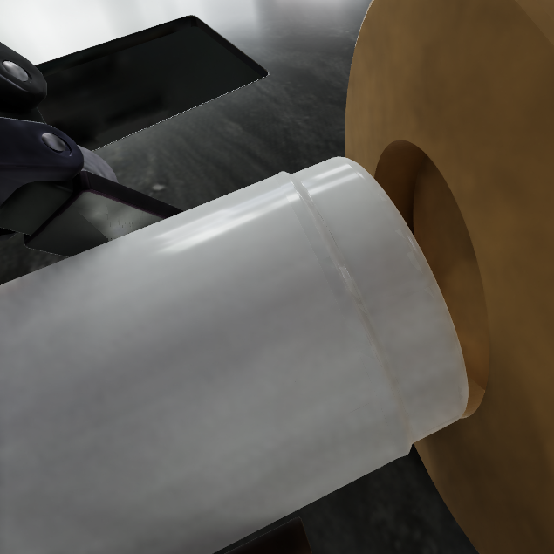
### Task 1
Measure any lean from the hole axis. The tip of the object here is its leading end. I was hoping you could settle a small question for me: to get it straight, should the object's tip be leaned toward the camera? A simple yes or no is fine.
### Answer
No
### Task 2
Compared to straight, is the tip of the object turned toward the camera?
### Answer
Yes
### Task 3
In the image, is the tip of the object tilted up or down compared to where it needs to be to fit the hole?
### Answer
up
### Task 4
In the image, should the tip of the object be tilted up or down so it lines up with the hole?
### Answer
down
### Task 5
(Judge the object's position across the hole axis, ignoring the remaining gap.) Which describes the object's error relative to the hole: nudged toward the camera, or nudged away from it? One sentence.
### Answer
It's nudged toward the camera.
